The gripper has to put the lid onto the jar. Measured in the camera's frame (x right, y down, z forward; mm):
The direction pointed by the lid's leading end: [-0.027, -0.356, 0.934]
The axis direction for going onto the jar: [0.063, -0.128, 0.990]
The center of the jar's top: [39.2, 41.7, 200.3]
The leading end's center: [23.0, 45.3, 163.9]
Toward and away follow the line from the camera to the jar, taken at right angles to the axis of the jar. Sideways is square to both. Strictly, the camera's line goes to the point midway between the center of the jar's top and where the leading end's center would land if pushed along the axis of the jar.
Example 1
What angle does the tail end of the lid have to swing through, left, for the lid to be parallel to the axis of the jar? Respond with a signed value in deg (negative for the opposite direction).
1.0
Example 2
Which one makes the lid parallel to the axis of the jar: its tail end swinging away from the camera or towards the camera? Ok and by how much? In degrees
14.4° towards
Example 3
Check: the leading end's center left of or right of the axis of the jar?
Left
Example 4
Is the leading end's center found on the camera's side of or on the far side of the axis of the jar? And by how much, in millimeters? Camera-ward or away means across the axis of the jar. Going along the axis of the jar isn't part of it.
5.1 mm to the camera's side
